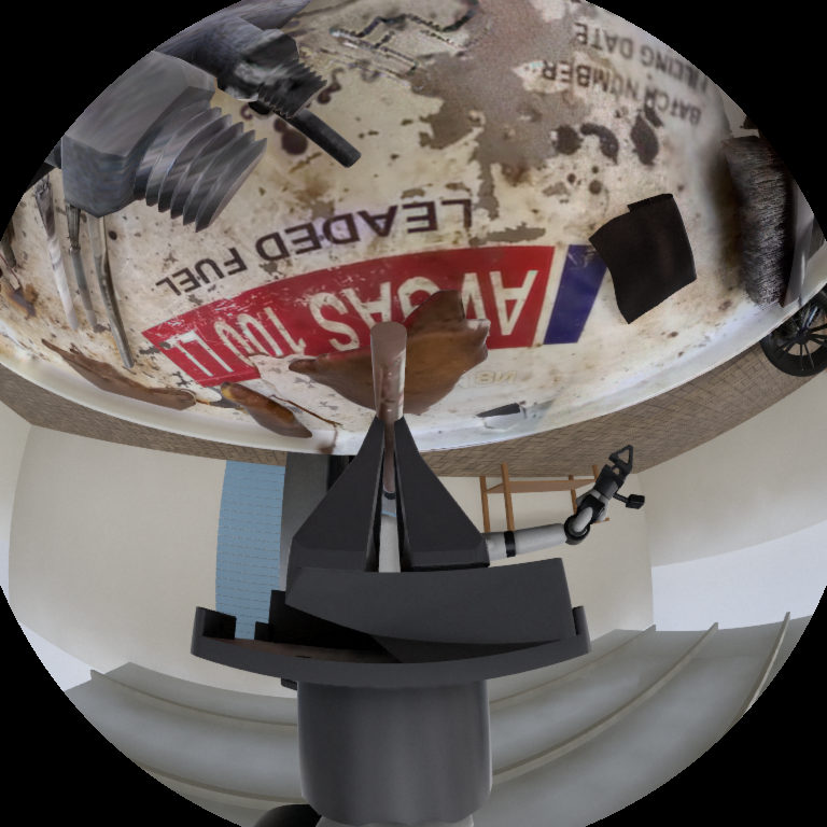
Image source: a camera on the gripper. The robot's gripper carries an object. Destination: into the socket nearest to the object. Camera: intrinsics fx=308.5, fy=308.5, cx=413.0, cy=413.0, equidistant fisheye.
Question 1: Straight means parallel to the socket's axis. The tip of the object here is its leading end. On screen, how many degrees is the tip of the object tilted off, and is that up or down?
14°, down

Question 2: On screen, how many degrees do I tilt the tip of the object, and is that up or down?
14°, up
